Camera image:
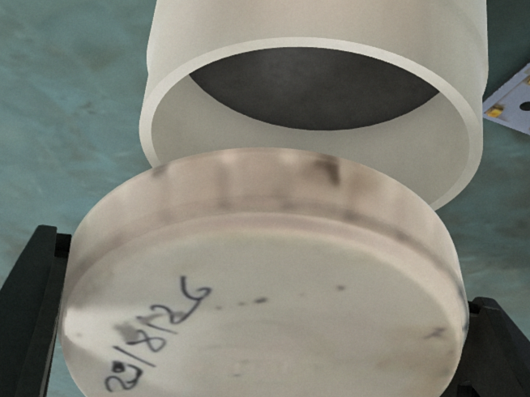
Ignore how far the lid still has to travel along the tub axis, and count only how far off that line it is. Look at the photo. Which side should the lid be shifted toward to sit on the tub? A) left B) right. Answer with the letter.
B

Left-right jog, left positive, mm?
-5.4 mm

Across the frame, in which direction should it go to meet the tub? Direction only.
right

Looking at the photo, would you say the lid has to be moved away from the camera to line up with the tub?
No

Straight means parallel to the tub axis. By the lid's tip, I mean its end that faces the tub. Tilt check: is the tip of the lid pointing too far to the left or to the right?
left

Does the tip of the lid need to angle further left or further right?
Further right

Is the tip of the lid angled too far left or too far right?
Too far left

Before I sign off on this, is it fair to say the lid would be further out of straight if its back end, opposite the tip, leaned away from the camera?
No

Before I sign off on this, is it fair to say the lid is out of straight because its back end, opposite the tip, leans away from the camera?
No
